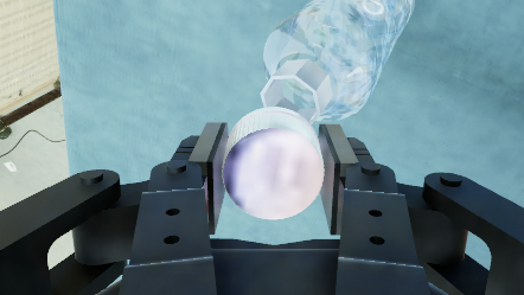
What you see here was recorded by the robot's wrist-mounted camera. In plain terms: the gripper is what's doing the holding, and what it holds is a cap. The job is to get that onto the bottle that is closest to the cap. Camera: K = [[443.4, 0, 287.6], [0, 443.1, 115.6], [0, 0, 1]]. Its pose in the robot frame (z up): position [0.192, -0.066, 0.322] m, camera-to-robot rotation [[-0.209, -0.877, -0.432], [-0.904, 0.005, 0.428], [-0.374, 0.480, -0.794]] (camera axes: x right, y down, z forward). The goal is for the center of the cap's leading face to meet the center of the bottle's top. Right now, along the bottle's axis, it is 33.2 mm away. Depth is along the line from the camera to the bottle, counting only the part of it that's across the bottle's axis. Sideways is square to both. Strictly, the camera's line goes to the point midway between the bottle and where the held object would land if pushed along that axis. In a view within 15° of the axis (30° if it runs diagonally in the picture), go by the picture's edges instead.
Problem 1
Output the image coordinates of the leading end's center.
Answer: [273, 151]
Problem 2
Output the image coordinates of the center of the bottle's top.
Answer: [289, 103]
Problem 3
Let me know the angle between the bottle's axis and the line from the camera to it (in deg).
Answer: 36
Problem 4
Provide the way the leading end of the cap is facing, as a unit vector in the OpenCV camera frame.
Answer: [-0.03, -0.30, 0.95]
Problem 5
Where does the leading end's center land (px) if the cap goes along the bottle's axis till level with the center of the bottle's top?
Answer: [306, 107]
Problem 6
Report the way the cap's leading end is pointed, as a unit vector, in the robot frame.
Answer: [-0.14, 0.43, -0.89]
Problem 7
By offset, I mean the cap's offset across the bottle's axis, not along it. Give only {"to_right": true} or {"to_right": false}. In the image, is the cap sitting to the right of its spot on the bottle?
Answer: {"to_right": true}
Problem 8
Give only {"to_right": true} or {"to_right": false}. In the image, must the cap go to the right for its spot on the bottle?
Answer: {"to_right": false}
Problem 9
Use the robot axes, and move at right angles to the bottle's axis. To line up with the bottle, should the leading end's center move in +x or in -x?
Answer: +x
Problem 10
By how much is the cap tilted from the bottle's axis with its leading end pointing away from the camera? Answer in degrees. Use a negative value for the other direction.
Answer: 25
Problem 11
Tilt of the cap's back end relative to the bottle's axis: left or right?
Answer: right
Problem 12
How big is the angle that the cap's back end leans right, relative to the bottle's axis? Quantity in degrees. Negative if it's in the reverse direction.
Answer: 12
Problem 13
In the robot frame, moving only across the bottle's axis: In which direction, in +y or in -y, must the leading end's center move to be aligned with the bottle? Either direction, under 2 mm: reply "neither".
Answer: +y
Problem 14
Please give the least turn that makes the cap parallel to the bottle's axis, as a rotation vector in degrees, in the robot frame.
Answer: [-26, -9, 0]
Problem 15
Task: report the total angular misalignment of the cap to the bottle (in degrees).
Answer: 27
